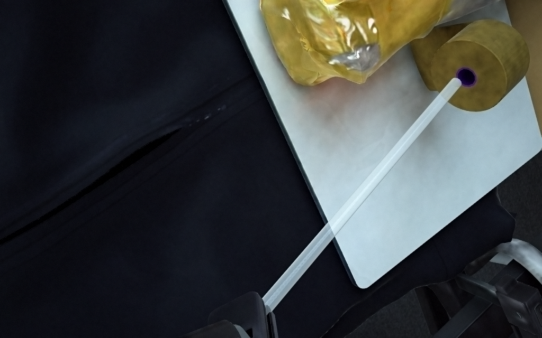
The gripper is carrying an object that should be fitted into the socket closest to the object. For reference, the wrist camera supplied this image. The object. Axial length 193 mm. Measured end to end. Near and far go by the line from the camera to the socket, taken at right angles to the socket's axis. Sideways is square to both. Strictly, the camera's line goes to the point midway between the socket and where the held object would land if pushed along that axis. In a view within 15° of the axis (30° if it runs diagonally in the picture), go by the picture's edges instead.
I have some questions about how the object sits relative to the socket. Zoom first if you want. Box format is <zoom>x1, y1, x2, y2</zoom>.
<zoom>400, 30, 500, 130</zoom>
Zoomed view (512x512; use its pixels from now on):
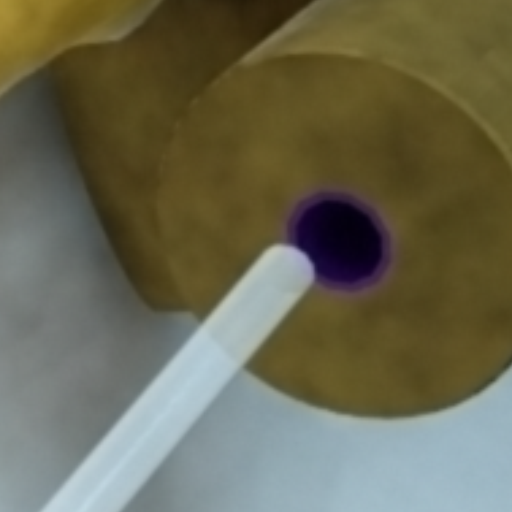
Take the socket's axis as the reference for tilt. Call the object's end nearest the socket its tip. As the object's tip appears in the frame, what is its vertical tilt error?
Tip tilted up
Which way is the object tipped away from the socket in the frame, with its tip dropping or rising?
rising
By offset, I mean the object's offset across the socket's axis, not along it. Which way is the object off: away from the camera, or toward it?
away
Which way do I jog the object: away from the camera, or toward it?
toward
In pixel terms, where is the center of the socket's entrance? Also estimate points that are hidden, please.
[338, 242]
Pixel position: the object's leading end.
[287, 269]
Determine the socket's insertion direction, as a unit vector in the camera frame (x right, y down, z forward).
[0.70, -0.54, 0.47]
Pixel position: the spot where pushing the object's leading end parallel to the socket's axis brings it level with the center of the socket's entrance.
[316, 242]
